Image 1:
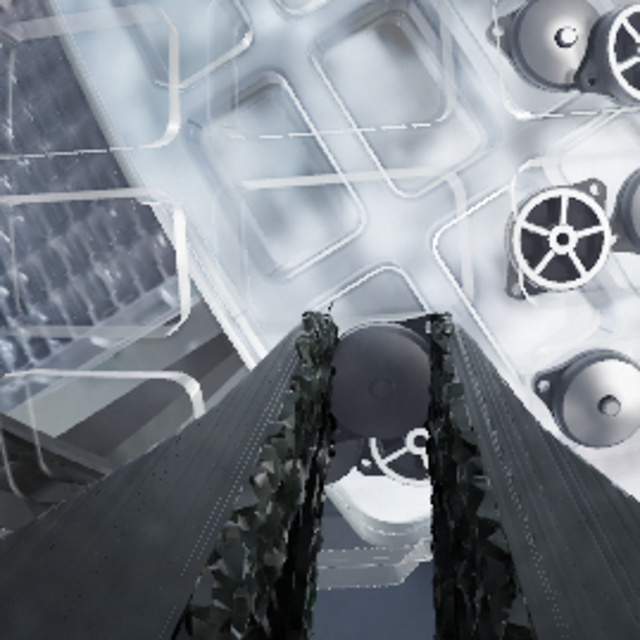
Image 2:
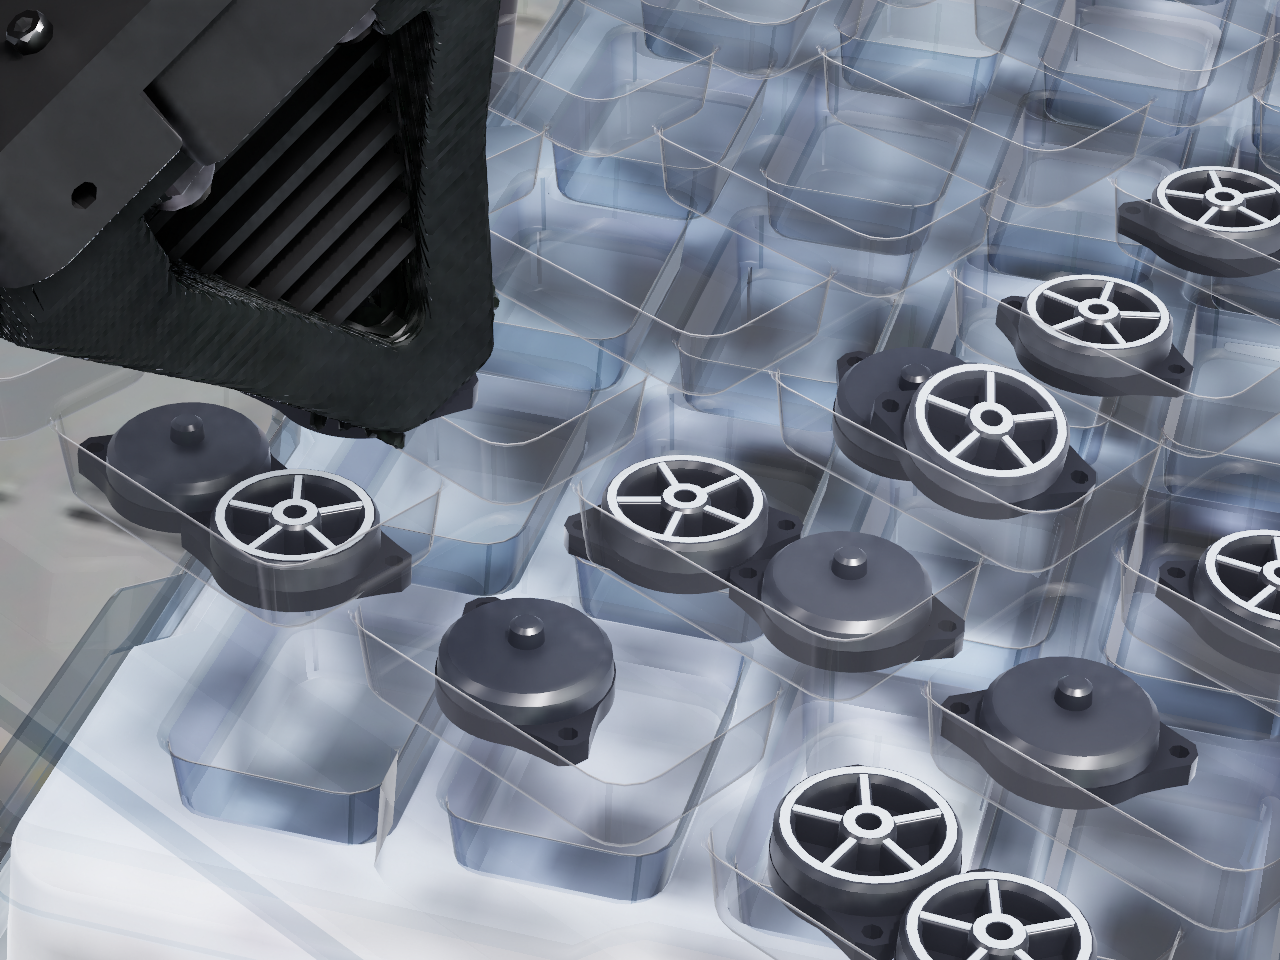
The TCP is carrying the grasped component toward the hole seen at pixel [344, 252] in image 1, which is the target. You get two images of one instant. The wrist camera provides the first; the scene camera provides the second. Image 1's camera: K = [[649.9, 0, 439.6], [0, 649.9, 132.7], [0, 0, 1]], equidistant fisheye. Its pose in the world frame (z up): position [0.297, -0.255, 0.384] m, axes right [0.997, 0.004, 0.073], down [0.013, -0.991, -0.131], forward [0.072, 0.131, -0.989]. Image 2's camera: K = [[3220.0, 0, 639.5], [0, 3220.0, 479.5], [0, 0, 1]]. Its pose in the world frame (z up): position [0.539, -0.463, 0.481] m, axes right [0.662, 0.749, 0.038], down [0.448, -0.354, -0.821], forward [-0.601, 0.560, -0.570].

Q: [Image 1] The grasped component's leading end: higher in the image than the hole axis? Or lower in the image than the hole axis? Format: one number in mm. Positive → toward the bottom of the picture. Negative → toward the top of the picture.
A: 20.0

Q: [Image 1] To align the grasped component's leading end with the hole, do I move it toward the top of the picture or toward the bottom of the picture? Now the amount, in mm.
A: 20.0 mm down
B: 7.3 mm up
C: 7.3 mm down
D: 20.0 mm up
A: D

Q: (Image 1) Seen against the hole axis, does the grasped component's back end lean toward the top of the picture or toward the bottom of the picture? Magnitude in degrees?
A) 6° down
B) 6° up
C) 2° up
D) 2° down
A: C

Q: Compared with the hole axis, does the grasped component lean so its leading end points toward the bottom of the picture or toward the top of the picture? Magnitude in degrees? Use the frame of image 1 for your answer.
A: Down, 2°

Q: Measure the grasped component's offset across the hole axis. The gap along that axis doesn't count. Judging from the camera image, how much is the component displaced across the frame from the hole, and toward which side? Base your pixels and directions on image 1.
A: 6.1 mm toward the right

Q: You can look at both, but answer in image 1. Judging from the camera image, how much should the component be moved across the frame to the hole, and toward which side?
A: 6.1 mm toward the left

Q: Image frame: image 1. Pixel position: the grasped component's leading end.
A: (381, 376)

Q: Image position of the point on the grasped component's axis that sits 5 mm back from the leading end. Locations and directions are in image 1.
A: (381, 383)

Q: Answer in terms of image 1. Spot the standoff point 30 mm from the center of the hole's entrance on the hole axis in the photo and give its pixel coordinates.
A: (325, 265)

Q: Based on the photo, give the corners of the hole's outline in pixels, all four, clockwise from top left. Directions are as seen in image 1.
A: (214, 180), (464, 162), (478, 321), (227, 338)

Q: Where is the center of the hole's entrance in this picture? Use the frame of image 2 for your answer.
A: (461, 335)

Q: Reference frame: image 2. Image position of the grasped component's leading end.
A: (357, 392)

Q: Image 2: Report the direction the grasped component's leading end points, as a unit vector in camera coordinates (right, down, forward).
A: [-0.07, 0.83, 0.56]

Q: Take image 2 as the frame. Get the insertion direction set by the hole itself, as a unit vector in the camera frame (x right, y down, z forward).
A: [-0.04, 0.82, 0.57]

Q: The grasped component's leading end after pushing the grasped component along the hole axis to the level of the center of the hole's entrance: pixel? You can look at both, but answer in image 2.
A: (358, 416)

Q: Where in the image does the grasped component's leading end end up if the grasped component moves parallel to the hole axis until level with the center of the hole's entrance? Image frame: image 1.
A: (382, 372)
